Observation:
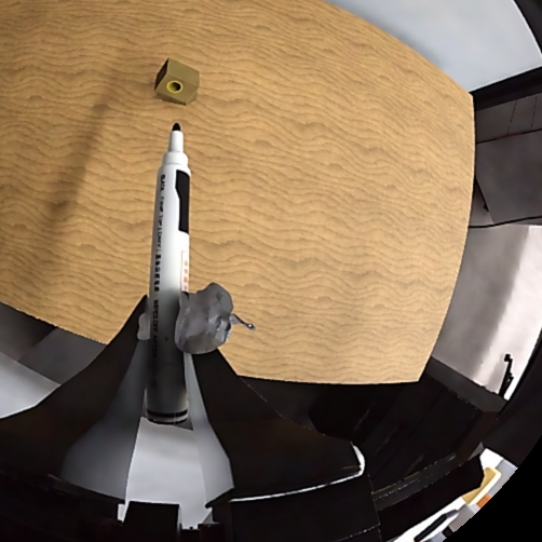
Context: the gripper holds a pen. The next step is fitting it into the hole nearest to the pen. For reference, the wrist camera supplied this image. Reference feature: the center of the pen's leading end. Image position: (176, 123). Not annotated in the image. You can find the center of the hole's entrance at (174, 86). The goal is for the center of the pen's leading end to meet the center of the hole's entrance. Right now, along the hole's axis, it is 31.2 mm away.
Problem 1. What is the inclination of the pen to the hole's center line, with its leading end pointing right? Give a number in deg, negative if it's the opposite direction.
0
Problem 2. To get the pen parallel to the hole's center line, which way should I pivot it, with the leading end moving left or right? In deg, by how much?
0°
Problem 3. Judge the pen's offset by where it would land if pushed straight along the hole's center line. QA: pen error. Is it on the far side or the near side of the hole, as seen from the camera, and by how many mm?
Near side, 3.7 mm
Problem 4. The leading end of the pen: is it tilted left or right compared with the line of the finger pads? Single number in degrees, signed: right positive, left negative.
0
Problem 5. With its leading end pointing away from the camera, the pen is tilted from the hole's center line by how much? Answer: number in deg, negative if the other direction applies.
0
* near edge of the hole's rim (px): (174, 82)
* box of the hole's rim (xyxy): [168, 82, 181, 91]
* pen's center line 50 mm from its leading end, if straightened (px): (172, 218)
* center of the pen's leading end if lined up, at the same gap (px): (171, 127)
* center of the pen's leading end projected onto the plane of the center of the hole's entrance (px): (179, 82)
